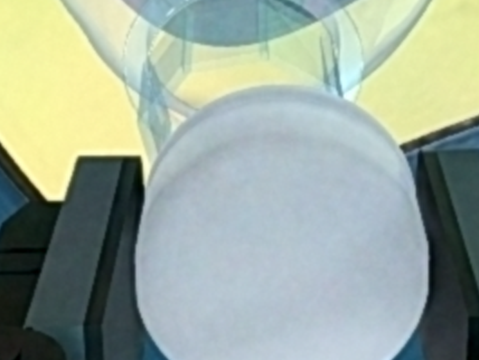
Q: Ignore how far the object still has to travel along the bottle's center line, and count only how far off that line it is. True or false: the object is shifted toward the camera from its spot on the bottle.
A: False
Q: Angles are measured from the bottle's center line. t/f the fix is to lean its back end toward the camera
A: false
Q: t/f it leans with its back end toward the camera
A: true
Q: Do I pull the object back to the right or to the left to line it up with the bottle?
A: left
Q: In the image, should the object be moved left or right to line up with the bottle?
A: Left
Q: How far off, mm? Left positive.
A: -4.1 mm
